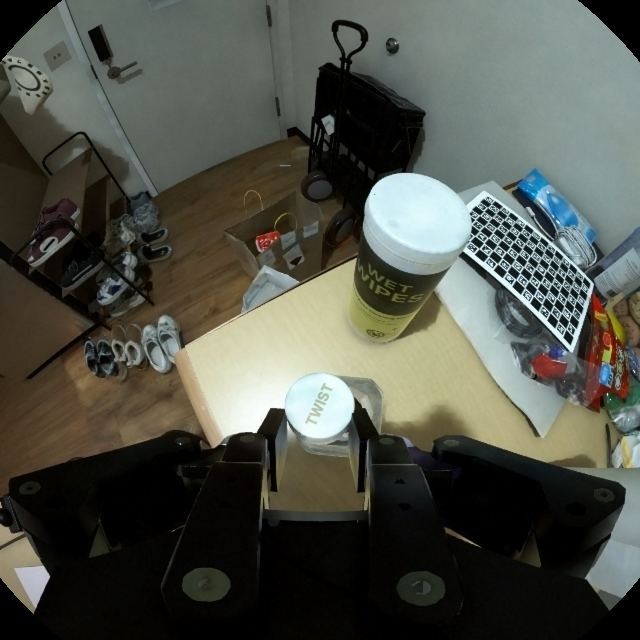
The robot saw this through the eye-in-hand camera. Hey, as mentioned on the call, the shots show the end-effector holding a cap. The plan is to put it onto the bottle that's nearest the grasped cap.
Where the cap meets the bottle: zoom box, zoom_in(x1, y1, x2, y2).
zoom_in(200, 330, 400, 530)
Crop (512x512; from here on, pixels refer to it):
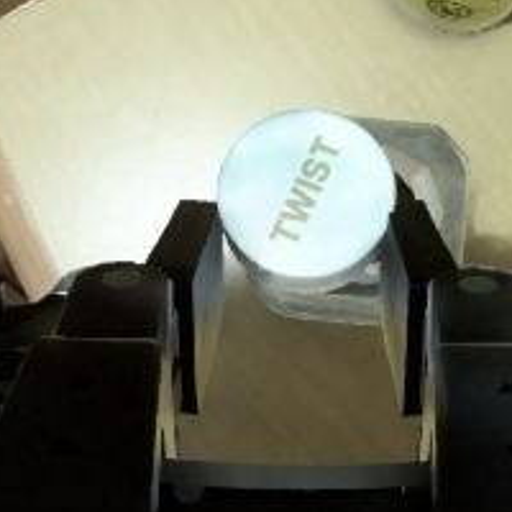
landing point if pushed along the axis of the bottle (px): (307, 215)

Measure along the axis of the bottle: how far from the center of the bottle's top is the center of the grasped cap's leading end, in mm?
Hard to tell from nearly end-on: about 4 to 20 mm. A side view would settle it.

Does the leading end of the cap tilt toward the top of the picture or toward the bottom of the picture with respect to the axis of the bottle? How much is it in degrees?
down, 7 degrees
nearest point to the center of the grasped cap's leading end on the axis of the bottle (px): (380, 208)
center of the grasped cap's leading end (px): (307, 213)

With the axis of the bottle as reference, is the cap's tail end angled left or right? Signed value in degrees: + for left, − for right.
+1
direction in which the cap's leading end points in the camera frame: [0.02, 0.48, 0.88]
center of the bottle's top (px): (377, 209)

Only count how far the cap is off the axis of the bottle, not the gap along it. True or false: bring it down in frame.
False

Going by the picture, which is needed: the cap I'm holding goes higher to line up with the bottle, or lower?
higher
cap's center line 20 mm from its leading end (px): (304, 194)
